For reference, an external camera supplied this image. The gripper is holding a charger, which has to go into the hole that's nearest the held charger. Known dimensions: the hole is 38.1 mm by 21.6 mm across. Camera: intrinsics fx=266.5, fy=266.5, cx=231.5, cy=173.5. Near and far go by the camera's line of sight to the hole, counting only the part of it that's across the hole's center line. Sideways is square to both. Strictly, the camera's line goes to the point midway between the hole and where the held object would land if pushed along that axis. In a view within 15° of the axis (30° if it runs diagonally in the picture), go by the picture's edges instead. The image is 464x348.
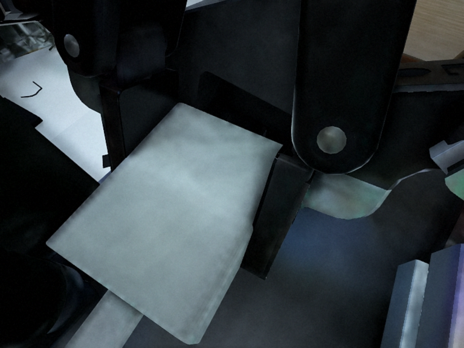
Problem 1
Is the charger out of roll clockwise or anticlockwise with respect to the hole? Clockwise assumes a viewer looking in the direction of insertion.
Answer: Anticlockwise

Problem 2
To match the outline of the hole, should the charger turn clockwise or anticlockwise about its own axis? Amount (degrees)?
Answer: 8° clockwise

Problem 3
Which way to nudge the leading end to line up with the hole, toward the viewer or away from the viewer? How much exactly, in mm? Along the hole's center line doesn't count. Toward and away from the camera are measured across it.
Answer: 0.3 mm away

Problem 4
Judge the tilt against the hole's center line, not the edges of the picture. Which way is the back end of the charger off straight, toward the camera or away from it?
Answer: Away from the camera, by 11°.

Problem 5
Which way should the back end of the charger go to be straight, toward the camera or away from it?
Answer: Toward the camera, by 11°.

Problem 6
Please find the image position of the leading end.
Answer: [245, 125]

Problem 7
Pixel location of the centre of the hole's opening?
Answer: [246, 124]

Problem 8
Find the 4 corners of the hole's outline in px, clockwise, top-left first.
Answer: [200, 67], [315, 127], [286, 175], [193, 121]

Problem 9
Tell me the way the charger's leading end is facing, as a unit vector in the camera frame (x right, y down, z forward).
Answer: [0.49, -0.74, 0.45]

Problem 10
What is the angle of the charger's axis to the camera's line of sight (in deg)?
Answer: 53

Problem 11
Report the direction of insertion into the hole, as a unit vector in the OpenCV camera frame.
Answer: [0.49, -0.62, 0.62]

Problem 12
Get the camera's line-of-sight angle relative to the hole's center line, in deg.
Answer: 42

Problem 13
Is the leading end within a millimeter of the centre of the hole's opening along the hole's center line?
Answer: Yes

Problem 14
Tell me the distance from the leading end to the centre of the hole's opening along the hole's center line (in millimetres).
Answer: 1.0

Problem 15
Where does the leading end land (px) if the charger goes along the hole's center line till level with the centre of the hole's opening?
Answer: [247, 124]

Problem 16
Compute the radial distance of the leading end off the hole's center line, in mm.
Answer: 0.3
